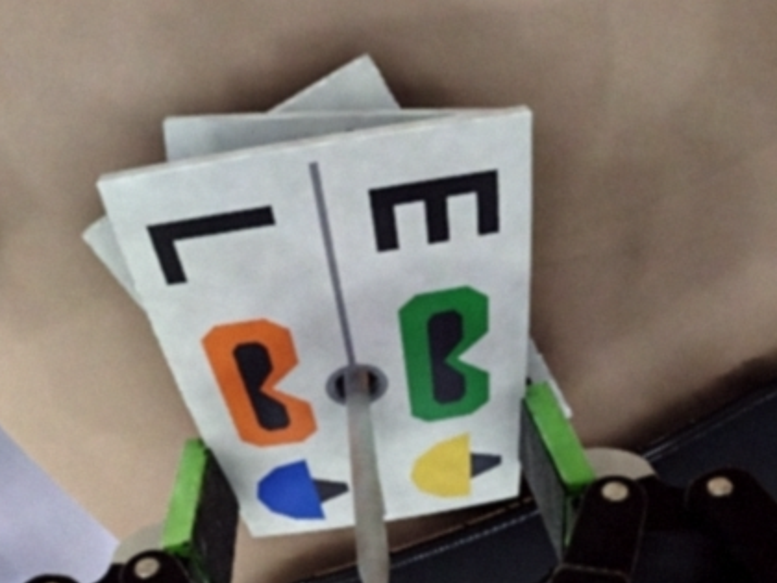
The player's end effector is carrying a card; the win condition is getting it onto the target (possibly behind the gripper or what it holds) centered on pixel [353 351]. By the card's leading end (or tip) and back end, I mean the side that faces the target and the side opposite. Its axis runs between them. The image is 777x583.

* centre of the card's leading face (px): [355, 374]
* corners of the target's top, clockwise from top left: [160, 119], [535, 110], [485, 496], [226, 509]
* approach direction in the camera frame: [-0.08, -0.42, 0.91]
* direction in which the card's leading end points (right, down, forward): [-0.11, -0.52, 0.85]
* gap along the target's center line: 1.22 cm
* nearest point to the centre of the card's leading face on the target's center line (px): [356, 385]
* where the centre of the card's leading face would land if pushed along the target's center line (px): [352, 340]
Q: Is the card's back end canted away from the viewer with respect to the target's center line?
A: yes
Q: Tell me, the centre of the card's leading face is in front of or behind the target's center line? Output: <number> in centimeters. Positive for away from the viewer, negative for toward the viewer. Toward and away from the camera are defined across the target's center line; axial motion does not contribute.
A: -0.29
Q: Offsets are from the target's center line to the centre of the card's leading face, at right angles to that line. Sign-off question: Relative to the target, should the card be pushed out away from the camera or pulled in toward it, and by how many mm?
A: Out away from the camera, 2.9 mm
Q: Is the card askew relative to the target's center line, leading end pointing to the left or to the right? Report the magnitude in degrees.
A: 1° left
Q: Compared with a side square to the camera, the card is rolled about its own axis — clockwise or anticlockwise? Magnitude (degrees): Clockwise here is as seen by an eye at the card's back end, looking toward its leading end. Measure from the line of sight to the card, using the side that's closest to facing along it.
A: 3° anticlockwise
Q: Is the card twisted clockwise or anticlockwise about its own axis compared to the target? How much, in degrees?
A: 8° anticlockwise
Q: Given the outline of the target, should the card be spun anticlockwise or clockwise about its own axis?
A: clockwise
